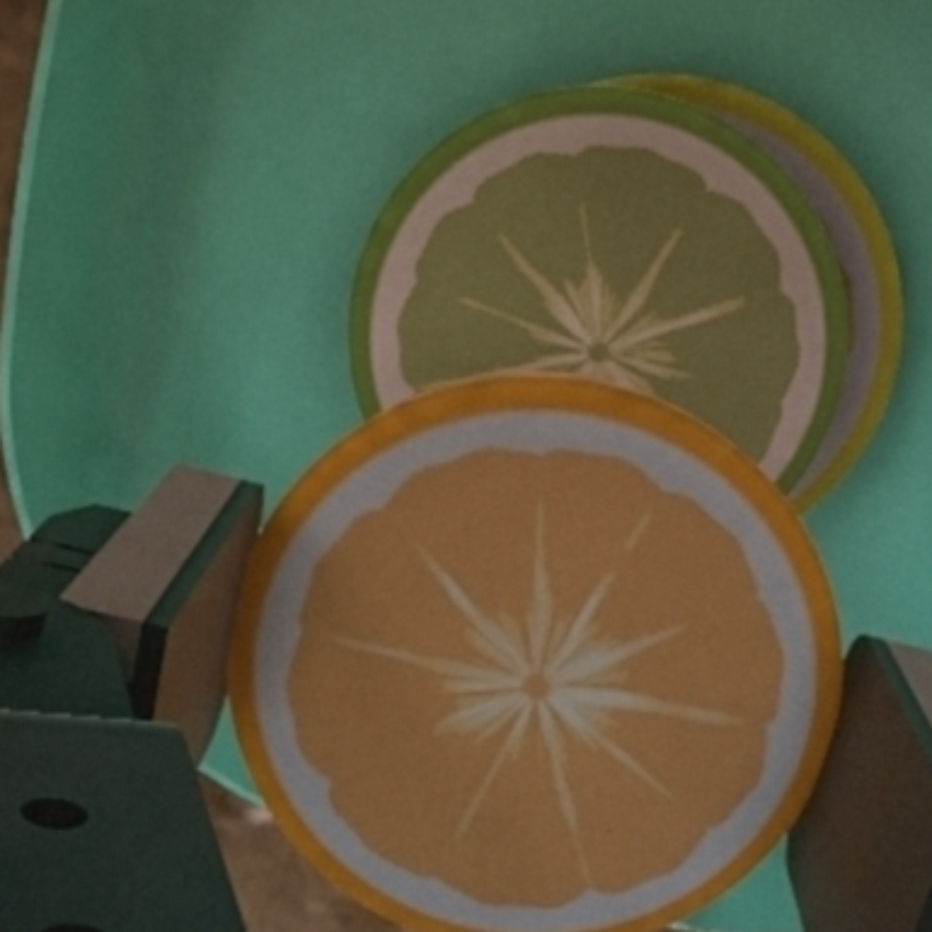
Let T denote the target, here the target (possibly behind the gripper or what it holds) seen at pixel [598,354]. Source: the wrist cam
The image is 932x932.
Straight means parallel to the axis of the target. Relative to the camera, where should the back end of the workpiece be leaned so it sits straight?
Away from the camera
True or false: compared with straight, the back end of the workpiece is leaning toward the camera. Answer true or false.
true
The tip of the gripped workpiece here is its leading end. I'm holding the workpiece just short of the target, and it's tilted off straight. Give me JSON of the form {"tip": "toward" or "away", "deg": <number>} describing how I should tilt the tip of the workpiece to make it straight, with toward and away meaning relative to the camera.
{"tip": "toward", "deg": 5.4}
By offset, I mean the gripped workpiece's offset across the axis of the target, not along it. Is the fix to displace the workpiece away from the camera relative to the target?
No
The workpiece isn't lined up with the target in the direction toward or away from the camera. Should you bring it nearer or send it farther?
Nearer
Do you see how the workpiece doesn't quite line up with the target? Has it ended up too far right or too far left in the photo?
It's ended up too far left.
